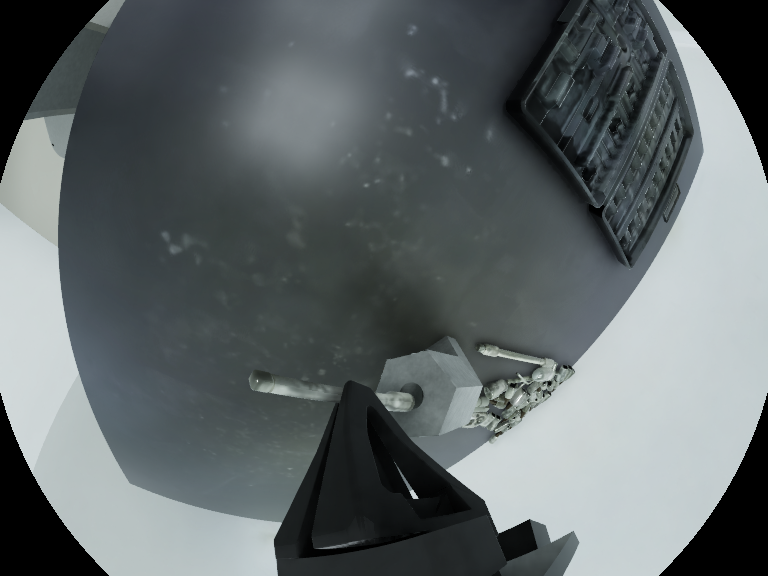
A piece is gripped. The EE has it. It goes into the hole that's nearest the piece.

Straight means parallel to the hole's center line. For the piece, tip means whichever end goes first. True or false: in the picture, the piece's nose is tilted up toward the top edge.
False
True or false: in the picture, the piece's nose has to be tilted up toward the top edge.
True
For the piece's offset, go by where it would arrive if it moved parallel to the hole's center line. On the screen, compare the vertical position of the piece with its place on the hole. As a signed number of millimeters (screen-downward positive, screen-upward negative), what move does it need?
-3.8 mm
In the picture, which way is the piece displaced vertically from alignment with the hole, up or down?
Down
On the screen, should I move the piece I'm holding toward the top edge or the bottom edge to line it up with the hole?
top
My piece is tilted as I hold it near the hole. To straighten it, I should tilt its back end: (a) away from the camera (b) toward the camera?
b
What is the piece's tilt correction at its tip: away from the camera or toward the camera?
The tip needs 3° away from the camera.
